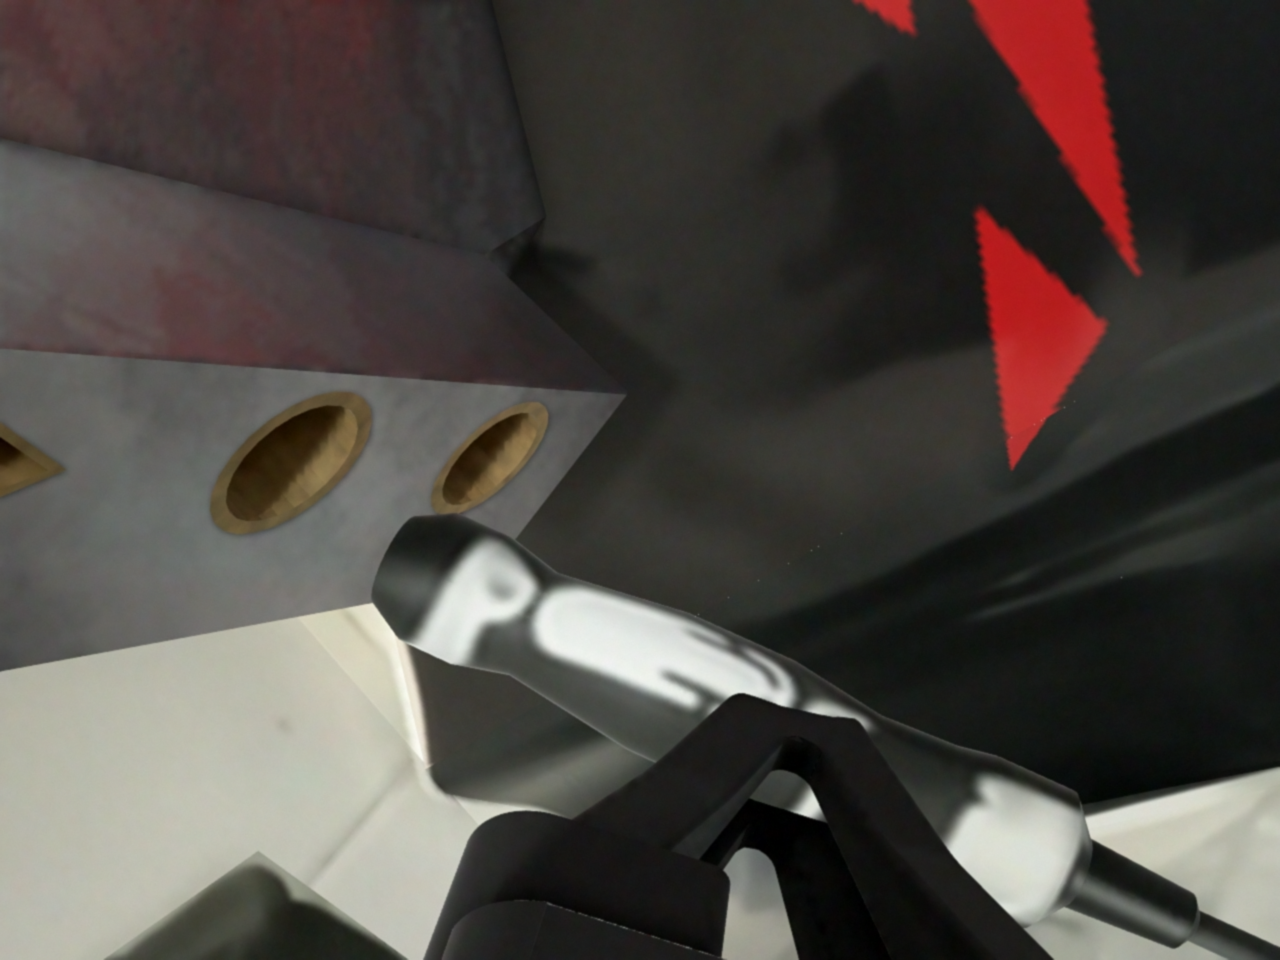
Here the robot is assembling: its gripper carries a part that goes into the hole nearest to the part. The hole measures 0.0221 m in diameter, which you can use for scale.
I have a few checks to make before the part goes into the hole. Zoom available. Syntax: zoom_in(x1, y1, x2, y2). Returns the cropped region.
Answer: zoom_in(130, 240, 850, 960)
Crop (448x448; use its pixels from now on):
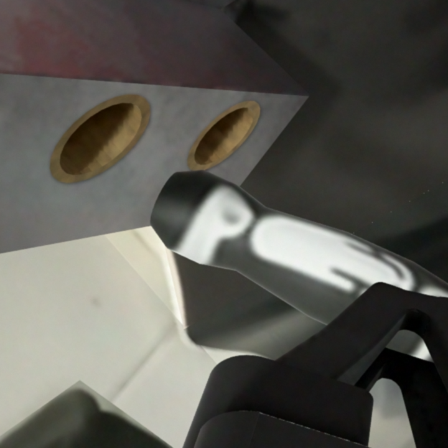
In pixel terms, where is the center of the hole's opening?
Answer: (101, 139)
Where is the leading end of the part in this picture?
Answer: (165, 199)
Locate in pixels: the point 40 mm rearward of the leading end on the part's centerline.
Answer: (321, 271)
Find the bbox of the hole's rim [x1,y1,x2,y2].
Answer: [59, 102, 141, 175]
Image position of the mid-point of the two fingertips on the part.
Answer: (407, 302)
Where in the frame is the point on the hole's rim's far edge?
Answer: (117, 156)
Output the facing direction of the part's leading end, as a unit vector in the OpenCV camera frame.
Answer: [-0.91, -0.40, 0.11]
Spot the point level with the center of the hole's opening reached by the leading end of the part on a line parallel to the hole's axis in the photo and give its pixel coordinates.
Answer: (117, 146)
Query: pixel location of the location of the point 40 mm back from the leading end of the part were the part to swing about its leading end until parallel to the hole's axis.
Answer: (279, 325)
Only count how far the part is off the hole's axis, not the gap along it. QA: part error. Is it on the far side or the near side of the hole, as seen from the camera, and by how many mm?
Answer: Far side, 7.5 mm
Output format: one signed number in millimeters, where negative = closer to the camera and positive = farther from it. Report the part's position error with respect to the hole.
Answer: 7.5
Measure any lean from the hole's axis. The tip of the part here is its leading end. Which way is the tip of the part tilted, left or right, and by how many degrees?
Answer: Left, 22.4 degrees
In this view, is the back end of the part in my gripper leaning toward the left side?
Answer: No
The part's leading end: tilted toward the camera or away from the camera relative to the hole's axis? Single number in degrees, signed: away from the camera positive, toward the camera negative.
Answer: -7.0
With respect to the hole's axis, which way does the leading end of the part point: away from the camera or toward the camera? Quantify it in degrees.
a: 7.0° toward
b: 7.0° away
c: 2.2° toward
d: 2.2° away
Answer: a
